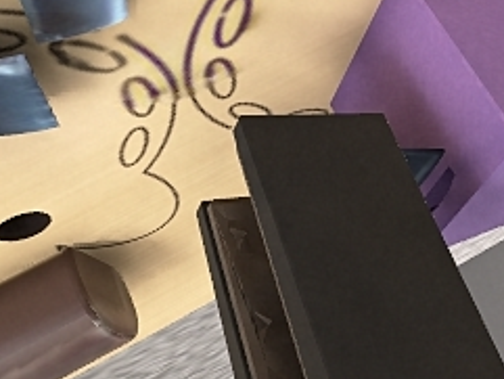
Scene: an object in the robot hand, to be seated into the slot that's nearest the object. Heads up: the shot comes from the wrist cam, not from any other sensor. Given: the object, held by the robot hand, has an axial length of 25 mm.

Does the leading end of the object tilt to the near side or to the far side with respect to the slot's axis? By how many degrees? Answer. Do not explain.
4° to the near side
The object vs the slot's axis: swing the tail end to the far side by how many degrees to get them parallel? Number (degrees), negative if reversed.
-4
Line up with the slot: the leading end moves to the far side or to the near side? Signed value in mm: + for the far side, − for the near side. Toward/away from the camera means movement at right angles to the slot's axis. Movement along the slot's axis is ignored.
+1.8
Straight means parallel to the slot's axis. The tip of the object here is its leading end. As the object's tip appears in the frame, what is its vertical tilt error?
Tip tilted down
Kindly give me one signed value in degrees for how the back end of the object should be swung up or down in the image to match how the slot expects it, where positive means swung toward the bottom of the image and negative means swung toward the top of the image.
+14°
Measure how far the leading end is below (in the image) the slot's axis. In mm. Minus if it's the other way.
-4.9
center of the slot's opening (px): x=434, y=198
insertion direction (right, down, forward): [0.79, -0.22, 0.57]
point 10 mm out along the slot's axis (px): x=393, y=211
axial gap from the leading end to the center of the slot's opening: 1.2 mm
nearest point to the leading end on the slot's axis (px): x=429, y=200
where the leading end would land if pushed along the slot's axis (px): x=431, y=172
